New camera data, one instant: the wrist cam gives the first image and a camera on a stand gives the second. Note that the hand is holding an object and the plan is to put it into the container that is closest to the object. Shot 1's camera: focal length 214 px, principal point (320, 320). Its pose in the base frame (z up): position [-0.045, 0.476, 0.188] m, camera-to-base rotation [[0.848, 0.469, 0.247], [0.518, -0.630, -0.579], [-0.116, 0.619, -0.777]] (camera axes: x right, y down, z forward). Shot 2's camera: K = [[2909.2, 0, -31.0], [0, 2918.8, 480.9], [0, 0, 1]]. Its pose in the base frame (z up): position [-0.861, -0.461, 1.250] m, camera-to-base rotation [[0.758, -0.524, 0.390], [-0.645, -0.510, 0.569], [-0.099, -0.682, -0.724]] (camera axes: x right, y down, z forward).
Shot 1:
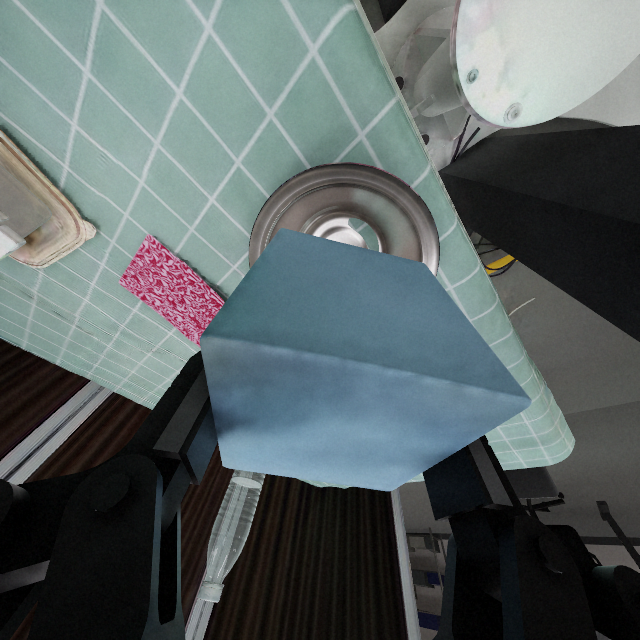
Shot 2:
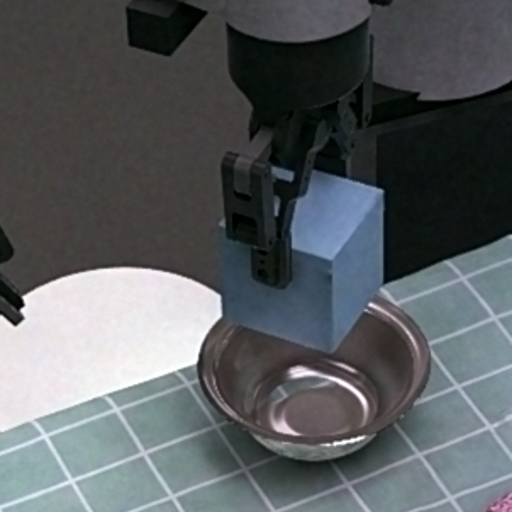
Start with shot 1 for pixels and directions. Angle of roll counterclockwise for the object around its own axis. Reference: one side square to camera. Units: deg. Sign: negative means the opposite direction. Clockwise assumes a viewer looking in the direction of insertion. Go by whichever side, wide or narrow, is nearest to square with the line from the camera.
-14

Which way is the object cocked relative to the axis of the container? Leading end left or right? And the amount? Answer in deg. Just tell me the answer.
Left, 3 degrees

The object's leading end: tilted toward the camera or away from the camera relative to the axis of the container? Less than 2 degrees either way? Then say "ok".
ok

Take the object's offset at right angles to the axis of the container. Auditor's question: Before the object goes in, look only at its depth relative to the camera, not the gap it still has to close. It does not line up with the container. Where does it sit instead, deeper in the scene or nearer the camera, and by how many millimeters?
Nearer the camera, 6 mm

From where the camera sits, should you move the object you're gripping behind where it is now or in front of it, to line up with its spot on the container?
Behind

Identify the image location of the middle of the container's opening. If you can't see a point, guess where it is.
(339, 277)

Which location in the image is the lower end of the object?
(335, 308)

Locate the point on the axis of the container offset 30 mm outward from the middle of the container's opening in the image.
(336, 299)

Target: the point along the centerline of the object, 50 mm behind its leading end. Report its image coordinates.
(334, 389)

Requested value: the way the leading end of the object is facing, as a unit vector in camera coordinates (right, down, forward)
[0.06, -0.62, 0.78]

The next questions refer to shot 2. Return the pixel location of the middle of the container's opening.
(313, 362)

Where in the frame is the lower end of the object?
(302, 301)

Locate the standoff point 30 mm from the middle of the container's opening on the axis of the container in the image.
(312, 325)

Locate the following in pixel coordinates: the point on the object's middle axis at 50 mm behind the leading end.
(302, 233)

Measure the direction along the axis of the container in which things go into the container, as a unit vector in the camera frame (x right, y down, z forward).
[0.10, 0.68, 0.72]

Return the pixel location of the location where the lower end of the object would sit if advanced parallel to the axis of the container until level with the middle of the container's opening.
(304, 361)

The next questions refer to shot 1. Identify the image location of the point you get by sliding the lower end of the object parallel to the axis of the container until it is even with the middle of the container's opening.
(339, 270)

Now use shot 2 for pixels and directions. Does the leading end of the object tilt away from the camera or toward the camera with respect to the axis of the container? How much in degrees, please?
Toward, 3 degrees

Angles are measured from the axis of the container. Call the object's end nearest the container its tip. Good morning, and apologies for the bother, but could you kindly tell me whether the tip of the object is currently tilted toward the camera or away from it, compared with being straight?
Toward

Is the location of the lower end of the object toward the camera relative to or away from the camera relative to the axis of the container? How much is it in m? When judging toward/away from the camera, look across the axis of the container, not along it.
Away, 0.001 m
